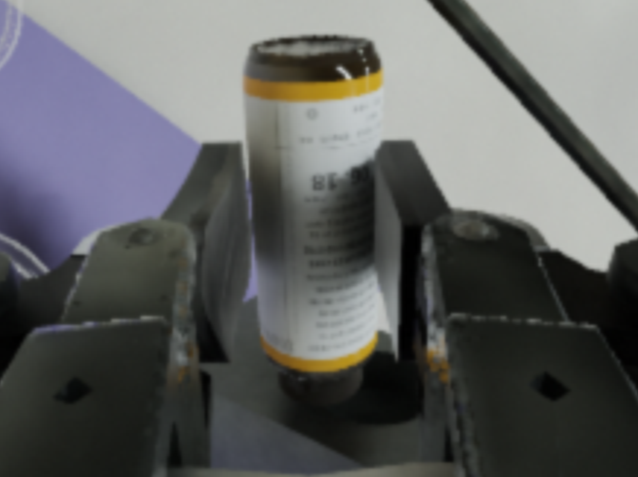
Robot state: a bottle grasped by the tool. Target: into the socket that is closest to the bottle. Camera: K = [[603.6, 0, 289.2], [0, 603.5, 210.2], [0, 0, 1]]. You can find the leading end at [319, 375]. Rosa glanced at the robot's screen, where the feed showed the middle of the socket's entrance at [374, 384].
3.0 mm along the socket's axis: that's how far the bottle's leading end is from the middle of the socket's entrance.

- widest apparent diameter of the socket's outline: 123 px
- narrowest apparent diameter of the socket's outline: 74 px
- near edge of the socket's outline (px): [377, 425]
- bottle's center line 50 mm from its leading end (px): [314, 156]
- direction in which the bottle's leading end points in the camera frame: [0.04, 0.91, 0.41]
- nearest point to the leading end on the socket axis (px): [374, 372]
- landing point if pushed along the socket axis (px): [319, 387]

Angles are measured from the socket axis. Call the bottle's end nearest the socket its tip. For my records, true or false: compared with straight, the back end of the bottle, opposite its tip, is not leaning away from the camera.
True

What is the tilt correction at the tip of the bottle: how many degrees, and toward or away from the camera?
5° toward the camera

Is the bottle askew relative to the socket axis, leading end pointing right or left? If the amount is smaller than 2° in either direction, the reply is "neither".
neither

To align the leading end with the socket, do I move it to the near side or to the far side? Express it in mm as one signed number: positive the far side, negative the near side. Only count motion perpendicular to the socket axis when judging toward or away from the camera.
1.4
